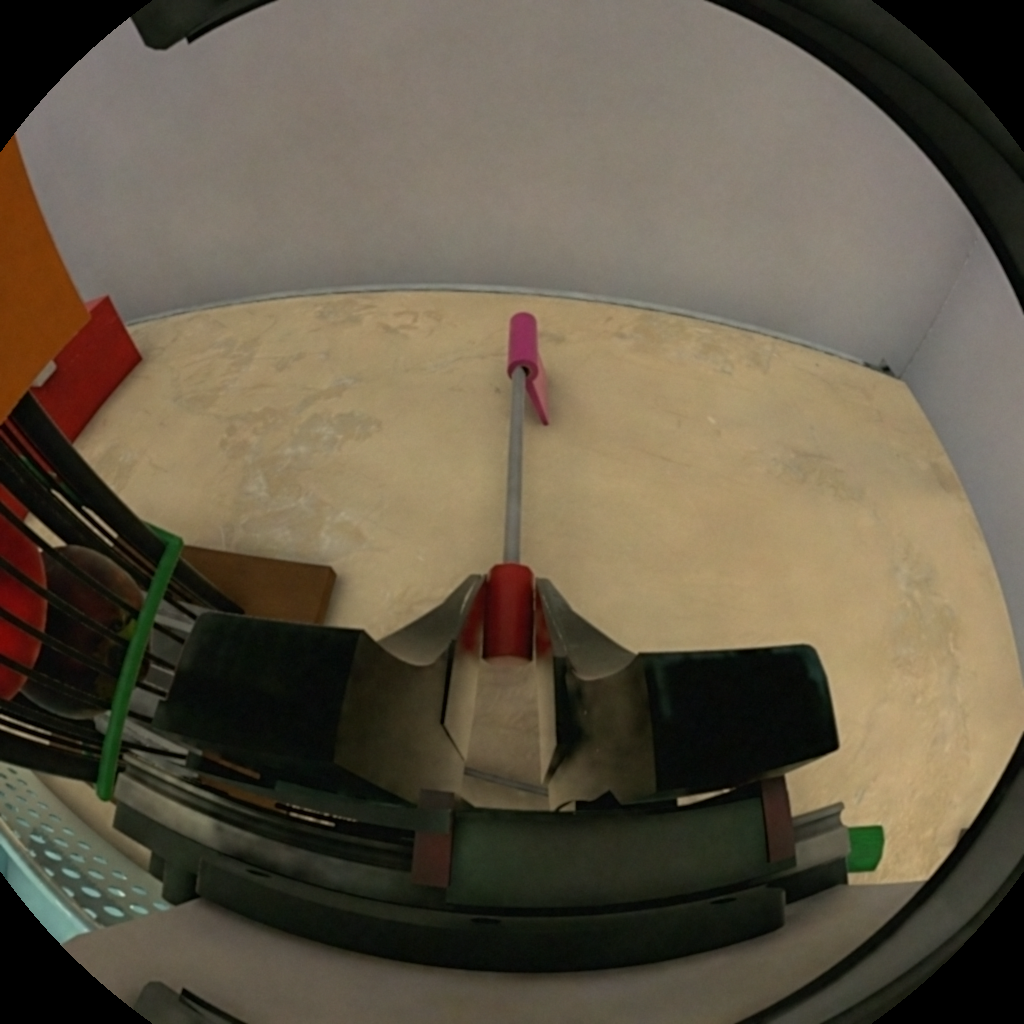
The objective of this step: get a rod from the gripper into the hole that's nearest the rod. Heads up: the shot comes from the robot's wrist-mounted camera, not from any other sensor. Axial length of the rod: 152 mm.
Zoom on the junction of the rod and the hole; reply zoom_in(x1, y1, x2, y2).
zoom_in(460, 320, 560, 420)
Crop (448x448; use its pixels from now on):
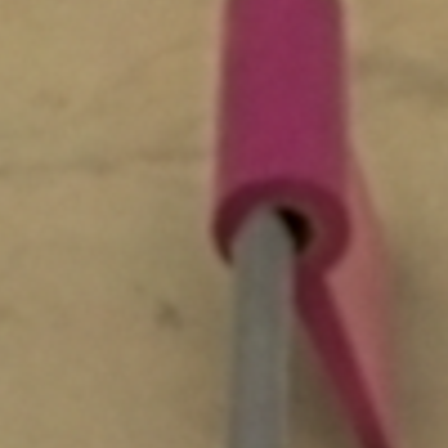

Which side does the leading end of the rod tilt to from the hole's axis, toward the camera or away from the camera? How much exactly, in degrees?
0°

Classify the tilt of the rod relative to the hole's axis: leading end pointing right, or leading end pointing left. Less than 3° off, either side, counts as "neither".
neither

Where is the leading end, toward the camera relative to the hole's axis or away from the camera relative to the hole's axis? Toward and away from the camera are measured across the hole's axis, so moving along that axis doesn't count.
Toward

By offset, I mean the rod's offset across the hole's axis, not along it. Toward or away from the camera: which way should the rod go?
Away from the camera

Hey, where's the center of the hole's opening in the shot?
(281, 232)

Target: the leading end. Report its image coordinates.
(264, 212)

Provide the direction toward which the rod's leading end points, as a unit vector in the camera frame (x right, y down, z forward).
[0.03, -0.83, 0.55]

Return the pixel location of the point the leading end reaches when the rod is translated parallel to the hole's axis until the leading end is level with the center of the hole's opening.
(264, 205)
